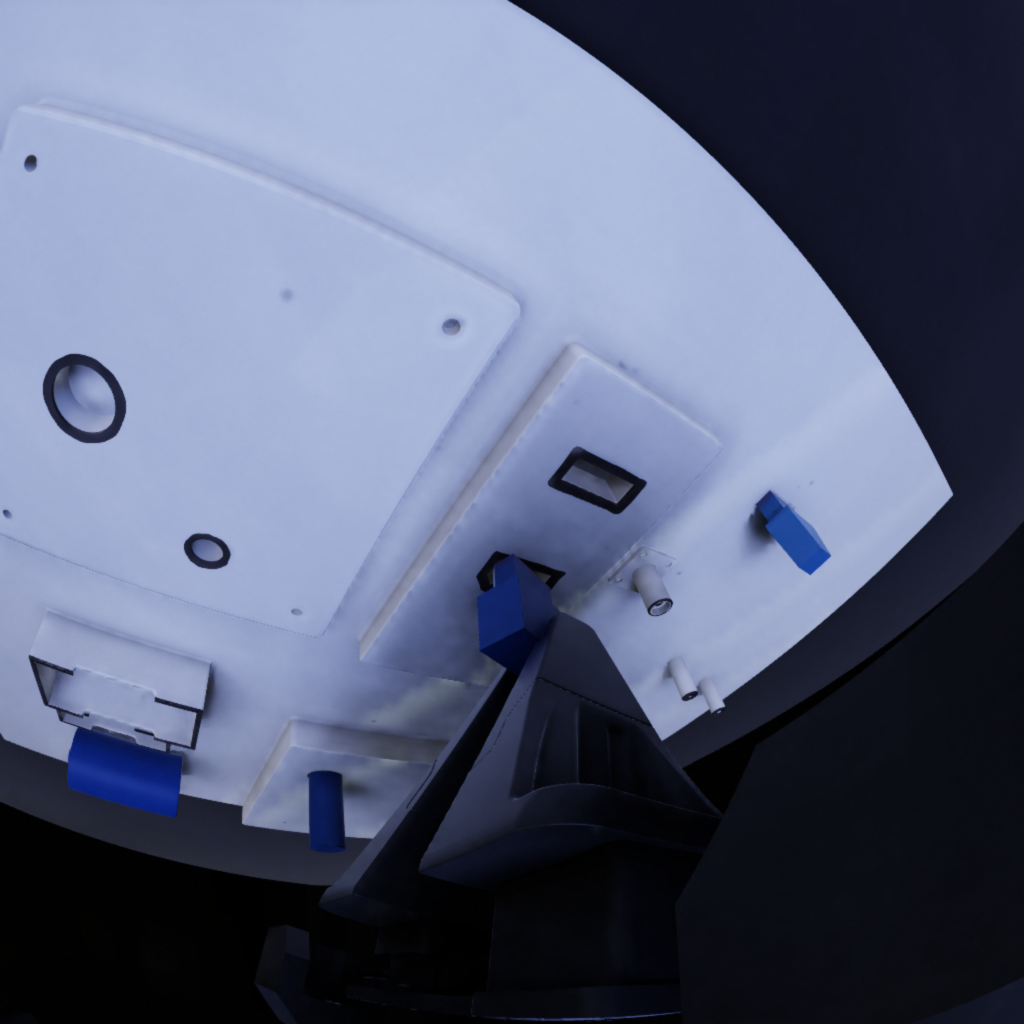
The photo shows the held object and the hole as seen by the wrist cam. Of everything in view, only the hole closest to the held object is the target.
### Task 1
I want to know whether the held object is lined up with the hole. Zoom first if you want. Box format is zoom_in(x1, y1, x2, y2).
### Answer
zoom_in(380, 500, 600, 720)
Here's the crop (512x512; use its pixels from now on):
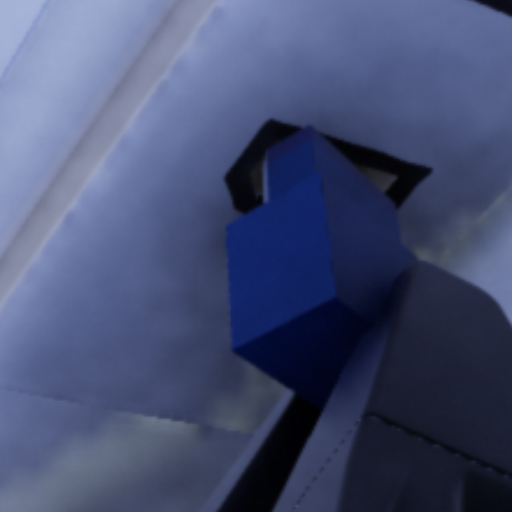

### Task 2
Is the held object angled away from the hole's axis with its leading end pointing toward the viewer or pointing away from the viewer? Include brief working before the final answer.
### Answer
If it were straight, the held object would be seen about 51° from end-on
It's seen about 46° from end-on
Its tail end leans 51 - 46 = 5° toward the viewer, so its leading end points away from the viewer
Final answer: away

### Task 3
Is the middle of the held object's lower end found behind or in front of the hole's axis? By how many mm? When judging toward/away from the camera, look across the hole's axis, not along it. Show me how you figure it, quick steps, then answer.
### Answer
Leading end at (325, 181), hole at (319, 185)
Gap along the axis ≈ 4.6 mm
Pushed straight in, it lands at (317, 152)
Its miss has a component of 33.3 px toward the viewer
Scale that way ≈ 5.49 px/mm
Offset = 33.3 / 5.49 = 6.1 mm
Final answer: 6.1 mm in front
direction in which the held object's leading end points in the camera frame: [-0.08, -0.63, 0.78]
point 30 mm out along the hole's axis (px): (376, 400)
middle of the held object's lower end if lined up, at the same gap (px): (327, 215)
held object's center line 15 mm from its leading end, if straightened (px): (353, 288)
